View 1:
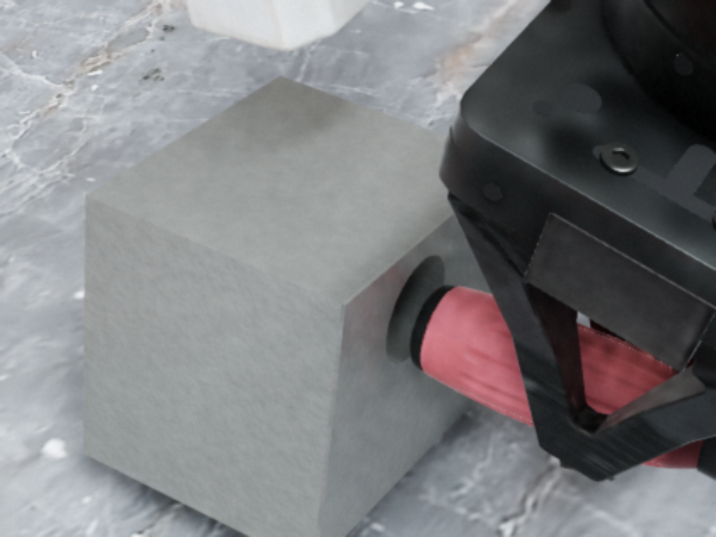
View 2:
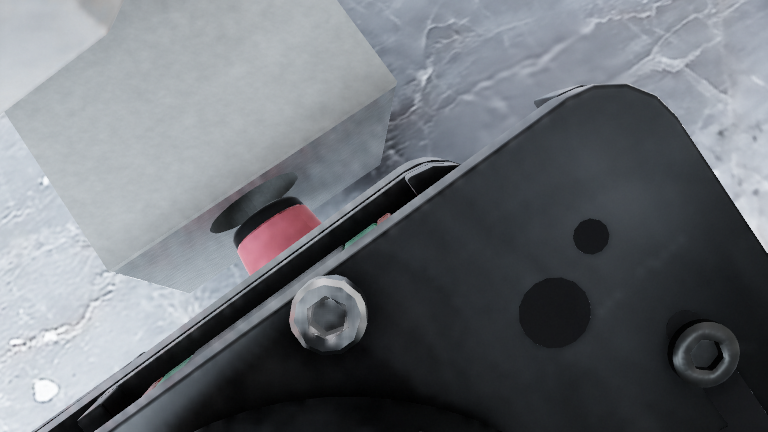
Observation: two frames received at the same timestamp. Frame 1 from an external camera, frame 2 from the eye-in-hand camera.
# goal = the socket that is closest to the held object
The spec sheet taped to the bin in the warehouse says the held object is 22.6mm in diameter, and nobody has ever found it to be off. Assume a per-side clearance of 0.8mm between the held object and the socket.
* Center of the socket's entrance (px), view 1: (415, 309)
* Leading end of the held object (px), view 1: (424, 322)
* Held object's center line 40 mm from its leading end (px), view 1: (601, 393)
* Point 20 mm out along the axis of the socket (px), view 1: (501, 345)
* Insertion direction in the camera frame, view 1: [-0.85, -0.35, 0.39]
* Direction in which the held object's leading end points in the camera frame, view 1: [-0.86, -0.34, 0.39]
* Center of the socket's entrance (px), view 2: (255, 203)
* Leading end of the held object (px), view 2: (261, 213)
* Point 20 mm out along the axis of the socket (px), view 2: (303, 272)
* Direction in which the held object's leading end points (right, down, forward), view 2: [-0.59, -0.80, 0.12]
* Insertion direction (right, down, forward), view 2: [-0.58, -0.81, 0.11]
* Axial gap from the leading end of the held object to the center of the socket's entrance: 0.0025 m
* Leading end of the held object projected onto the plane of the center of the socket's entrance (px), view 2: (255, 205)
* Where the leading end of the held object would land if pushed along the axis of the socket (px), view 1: (414, 318)
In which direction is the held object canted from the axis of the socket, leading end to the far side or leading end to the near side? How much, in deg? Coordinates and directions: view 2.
Far side, 0.7°
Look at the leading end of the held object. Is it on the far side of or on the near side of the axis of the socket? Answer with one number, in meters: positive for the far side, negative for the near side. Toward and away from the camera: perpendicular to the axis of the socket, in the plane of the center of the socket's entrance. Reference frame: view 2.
0.0021
